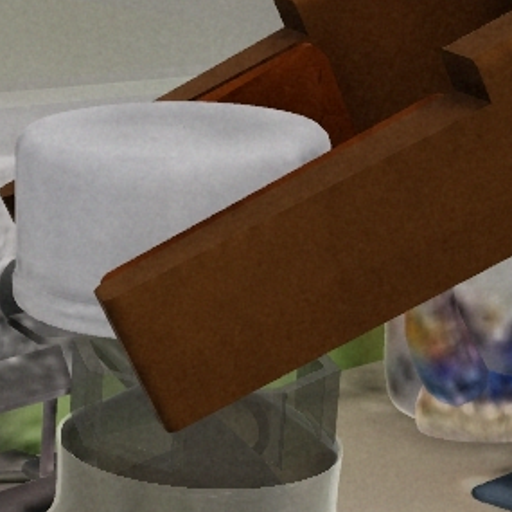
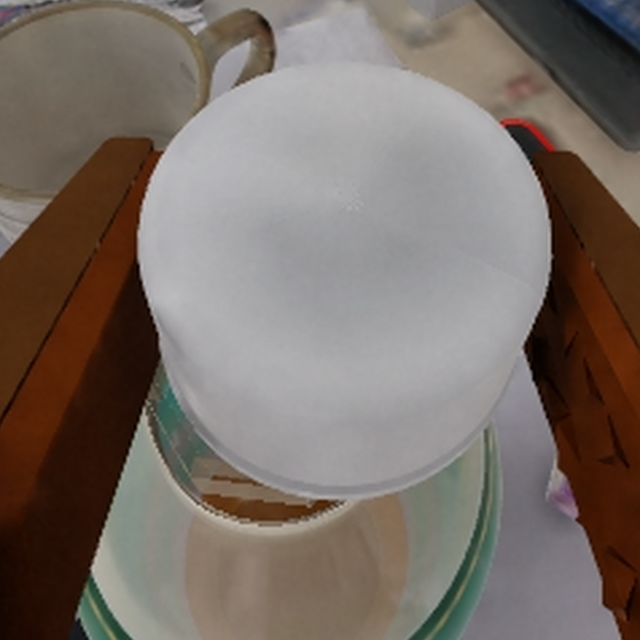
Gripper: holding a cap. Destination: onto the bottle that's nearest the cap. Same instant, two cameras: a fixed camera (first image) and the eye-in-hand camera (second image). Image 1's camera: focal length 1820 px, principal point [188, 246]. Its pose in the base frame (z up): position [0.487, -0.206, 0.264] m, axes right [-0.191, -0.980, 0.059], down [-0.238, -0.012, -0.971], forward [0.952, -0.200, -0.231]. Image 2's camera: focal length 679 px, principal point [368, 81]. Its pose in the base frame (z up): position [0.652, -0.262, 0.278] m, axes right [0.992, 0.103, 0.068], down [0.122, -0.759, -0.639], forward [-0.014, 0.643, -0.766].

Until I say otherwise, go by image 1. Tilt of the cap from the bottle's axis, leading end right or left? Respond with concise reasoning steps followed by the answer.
Leading end at [174, 293]
10 mm back along its center line: [173, 190]
If it were straight, that would be at [180, 190]
The difference has a component of 6.9 px left
At about 10.7 px/mm, that's 6.9 / 10.7 = 0.6 mm
Its top leans asin(0.6 / 10) = 3° that way, so its leading end points right
Answer: right

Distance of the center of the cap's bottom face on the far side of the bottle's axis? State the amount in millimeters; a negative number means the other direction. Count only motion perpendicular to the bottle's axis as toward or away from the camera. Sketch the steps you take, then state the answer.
Image 1: leading end at [174, 293], bottle at [205, 353]
Image 2: leading end at [342, 302], bottle at [276, 336]
Let g be the gap along the axis, d the offset away from image 1's camera, and s the offset to the right in image 1
s ≈ -3.3 mm
In image 1 it looks 5.4 mm out along the axis: 0.96 g + 0.29 d = 5.4
In image 2 it looks 5.9 mm across the axis (right is positive): 0.88 d - 0.48 s = 5.9
Solving: g = 4.1 mm, d = 4.9 mm
Answer: +4.9

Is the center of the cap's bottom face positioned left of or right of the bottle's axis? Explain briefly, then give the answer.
Leading end at [174, 293], bottle at [205, 353]
Gap along the axis ≈ 4.2 mm
Pushed straight on, it lands at [171, 336]
Its miss has a component of 34.7 px left
Scale that way ≈ 10.64 px/mm
Offset = 34.7 / 10.64 = 3.3 mm
Answer: left

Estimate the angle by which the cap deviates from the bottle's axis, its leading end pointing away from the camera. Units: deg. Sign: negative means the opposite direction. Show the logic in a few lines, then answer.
If it were straight, the cap would be seen about 75° from end-on
It's seen about 74° from end-on
Its top leans 75 - 74 = 1° toward the camera, so its leading end points away from the camera
Answer: +1
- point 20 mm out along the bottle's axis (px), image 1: [219, 140]
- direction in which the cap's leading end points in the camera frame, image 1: [0.01, 0.97, 0.26]
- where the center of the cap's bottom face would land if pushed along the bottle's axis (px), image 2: [340, 320]
